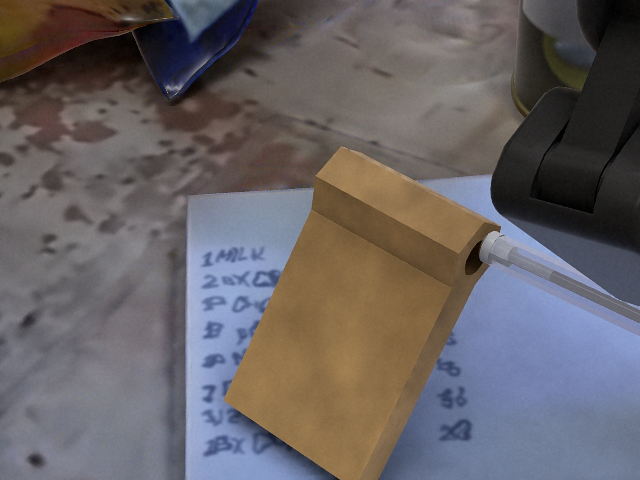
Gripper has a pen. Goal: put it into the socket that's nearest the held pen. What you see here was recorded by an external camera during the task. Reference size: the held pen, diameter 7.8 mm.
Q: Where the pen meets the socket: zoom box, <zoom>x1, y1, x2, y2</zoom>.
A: <zoom>420, 140, 580, 300</zoom>
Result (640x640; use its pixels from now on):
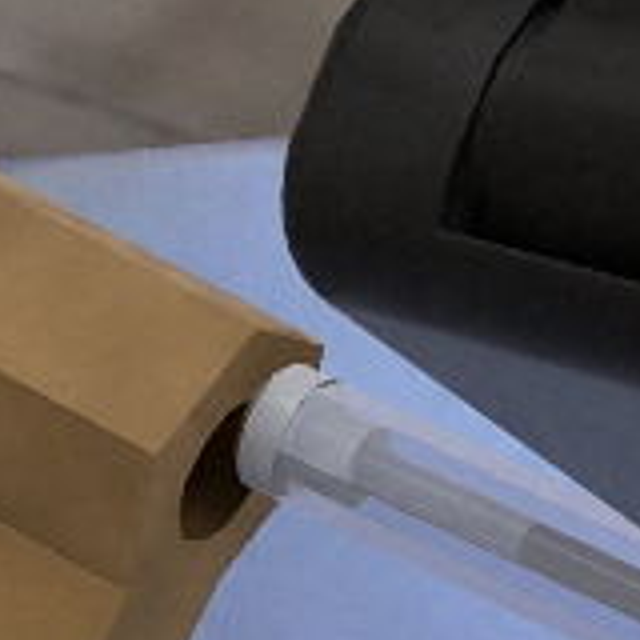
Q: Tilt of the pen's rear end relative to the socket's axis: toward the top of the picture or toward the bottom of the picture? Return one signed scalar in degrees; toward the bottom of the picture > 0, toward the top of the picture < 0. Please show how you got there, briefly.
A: Leading end at (265, 420)
20 mm back along its center line: (560, 557)
If it were straight, that would be at (552, 573)
The difference has a component of 17.3 px toward the top of the picture
At about 17.66 px/mm, that's 17.3 / 17.66 = 1.0 mm
Its rear end leans asin(1.0 / 20) = 3° that way, so its leading end points toward the bottom of the picture
Final answer: -3
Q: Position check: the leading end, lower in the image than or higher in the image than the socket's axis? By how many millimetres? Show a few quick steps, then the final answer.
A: Leading end at (265, 420), socket at (227, 469)
Gap along the axis ≈ 0.6 mm
Pushed straight in, it lands at (256, 415)
Its miss has a component of 61.8 px toward the top of the picture
Scale that way ≈ 17.1 px/mm
Offset = 61.8 / 17.1 = 3.6 mm
Final answer: 3.6 mm higher
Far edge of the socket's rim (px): (256, 485)
